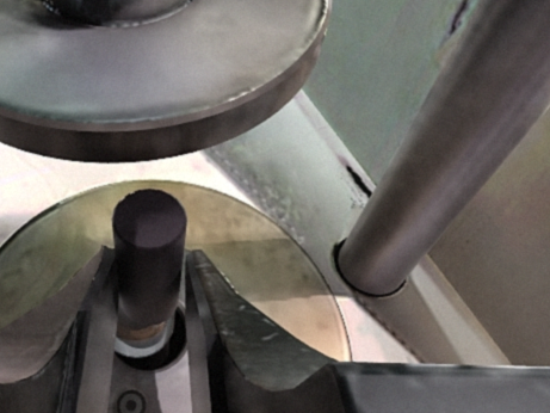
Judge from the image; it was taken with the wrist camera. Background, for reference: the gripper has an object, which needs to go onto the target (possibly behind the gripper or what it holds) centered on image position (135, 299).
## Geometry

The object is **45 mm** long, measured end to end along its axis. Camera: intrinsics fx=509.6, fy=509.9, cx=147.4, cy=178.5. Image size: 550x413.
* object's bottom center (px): (149, 298)
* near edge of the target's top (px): (137, 338)
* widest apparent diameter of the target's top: 79 px
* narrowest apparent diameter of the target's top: 73 px
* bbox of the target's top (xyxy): [96, 264, 174, 337]
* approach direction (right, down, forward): [0.02, 0.61, 0.79]
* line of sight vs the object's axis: 24°
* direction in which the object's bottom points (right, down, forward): [0.00, 0.61, 0.79]
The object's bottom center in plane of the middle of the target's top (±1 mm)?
yes
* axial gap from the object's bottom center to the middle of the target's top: 1 mm
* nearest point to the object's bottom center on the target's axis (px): (135, 298)
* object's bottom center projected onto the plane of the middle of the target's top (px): (149, 298)
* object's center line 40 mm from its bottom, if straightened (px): (145, 228)
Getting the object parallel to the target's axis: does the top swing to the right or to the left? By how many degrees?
left, 1°
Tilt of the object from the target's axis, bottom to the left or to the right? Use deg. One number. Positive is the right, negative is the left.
-1
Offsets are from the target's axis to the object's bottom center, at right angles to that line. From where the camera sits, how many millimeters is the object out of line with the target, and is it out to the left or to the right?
4 mm, to the right
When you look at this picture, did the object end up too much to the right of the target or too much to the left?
right
